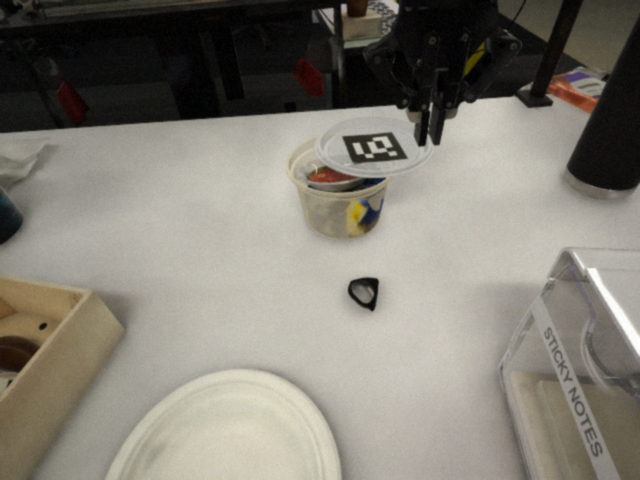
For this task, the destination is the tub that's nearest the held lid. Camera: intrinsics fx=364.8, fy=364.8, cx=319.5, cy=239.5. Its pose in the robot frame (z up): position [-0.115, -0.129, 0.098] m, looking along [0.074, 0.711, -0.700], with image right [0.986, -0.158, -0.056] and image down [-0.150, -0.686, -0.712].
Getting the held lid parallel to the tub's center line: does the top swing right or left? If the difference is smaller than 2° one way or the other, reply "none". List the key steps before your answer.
Bottom at x=373, y=149
10 mm back along its center line: x=373, y=141
If it were straight, that would be at x=373, y=141
The difference has a component of 0.0 px left
At about 0.99 px/mm, that's 0.0 / 0.99 = 0.0 mm
Its top leans asin(0.0 / 10) = 0° that way
So: none

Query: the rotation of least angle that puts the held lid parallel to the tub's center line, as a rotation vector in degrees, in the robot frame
[1, 0, 0]

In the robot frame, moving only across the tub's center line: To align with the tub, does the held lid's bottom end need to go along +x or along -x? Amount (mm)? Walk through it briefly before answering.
Move right ≈ -32.4 mm, along [0.97, -0.24, 0.00]
Move to the far side ≈ -13.8 mm, along [0.24, 0.97, 0.00]
x: -32.4 × 0.97 + -13.8 × 0.24 = -34.7 mm
So: 34.7 mm -x

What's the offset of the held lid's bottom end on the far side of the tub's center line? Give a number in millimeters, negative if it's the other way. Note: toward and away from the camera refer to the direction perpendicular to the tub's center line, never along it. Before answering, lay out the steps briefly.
Bottom at x=373, y=149, tub at x=341, y=160
Gap along the axis ≈ 3.5 mm
Pushed straight in, it lands at x=372, y=152
Its miss has a component of 7.2 px to the far side
Scale that way ≈ 0.52 px/mm
Offset = 7.2 / 0.52 = 13.8 mm
So: 13.8

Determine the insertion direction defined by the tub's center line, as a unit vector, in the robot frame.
[0.00, 0.00, -1.00]

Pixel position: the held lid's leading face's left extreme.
x=323, y=150

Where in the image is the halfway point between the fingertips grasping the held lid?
x=426, y=141

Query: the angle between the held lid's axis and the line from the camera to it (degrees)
60

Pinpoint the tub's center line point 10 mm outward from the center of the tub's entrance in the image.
x=341, y=151

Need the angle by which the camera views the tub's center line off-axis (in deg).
58

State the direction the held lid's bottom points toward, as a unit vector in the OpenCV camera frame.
[0.06, 0.72, 0.69]
